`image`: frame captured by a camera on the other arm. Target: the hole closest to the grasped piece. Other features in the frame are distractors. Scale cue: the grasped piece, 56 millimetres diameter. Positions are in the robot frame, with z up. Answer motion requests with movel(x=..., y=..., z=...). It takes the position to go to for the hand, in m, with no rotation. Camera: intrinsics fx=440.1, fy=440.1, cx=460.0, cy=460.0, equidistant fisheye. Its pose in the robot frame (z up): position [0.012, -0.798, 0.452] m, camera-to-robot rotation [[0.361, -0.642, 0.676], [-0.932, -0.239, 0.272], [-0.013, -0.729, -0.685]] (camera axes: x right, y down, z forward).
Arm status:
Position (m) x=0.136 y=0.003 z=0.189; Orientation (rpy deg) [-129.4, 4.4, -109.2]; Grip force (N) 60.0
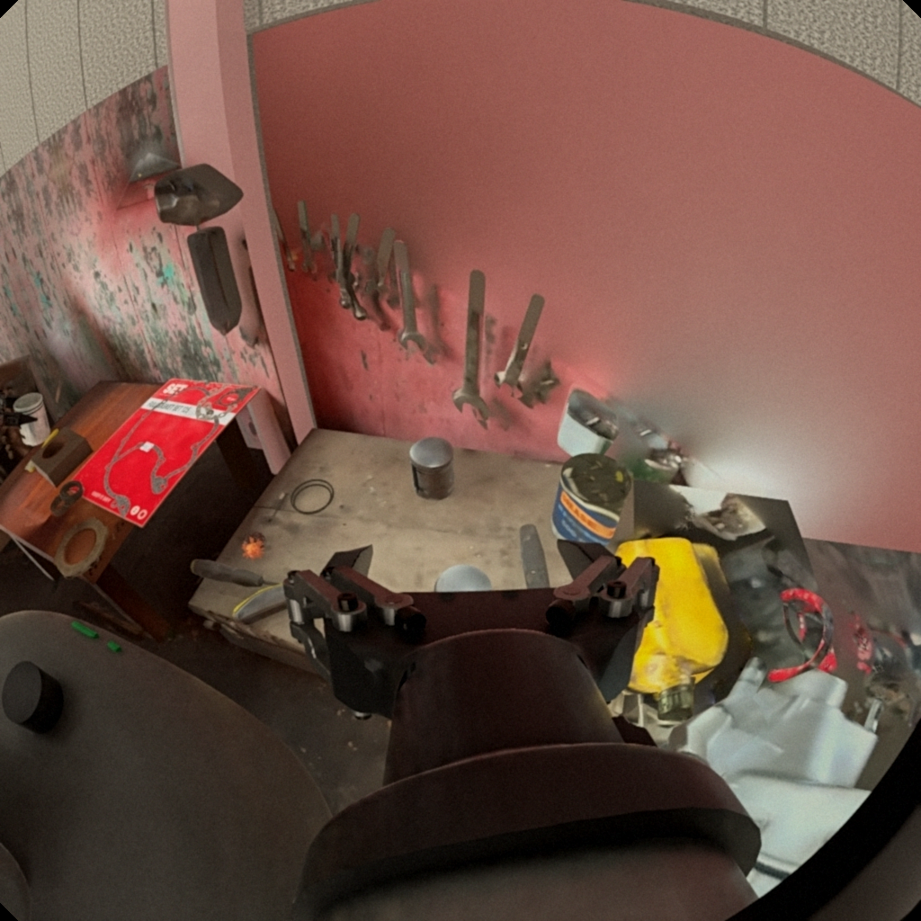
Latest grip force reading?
60.0 N
